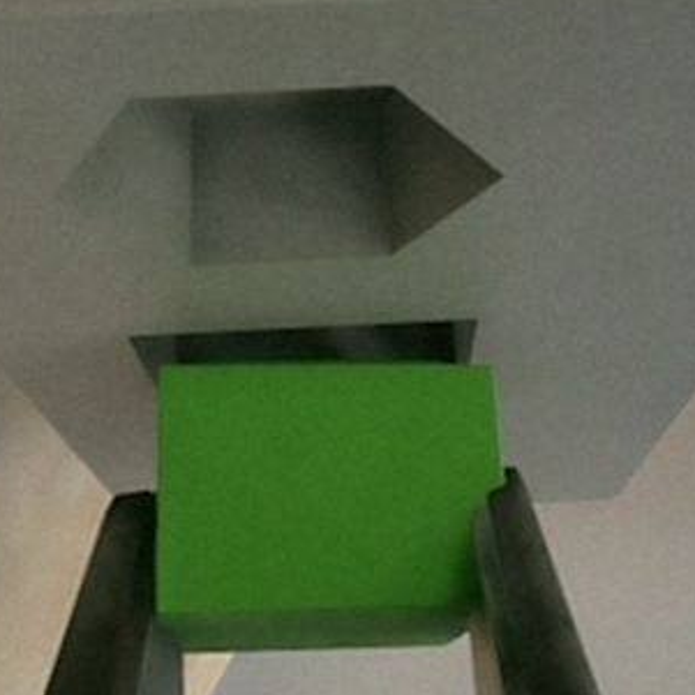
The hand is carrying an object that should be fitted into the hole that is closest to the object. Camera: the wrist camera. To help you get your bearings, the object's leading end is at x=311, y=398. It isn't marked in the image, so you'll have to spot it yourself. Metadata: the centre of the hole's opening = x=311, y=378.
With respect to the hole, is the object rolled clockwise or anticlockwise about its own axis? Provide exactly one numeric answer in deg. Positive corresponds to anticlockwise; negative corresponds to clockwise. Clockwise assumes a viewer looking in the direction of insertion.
-9
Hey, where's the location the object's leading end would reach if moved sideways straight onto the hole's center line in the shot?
x=311, y=402
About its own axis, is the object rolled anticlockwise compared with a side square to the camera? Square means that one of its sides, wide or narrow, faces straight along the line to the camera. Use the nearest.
no
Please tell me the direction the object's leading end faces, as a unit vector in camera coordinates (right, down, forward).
[-0.04, -0.93, 0.38]
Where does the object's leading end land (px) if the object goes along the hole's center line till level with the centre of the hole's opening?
x=310, y=374
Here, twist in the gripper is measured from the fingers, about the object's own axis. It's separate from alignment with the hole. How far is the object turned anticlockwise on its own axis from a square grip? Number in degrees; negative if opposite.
-9
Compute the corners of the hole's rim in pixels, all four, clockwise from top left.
x=126, y=335, x=478, y=318, x=460, y=413, x=176, y=426
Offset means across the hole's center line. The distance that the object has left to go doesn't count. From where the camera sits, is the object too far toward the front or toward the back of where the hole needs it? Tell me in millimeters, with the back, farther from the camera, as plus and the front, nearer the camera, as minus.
-2 mm
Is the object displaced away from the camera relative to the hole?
No
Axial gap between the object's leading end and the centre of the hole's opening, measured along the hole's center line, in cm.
0.3 cm
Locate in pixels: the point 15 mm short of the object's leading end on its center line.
x=316, y=541
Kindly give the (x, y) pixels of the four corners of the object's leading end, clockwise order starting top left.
x=186, y=358, x=459, y=357, x=413, y=430, x=182, y=432
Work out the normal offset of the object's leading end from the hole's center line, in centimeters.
0.2
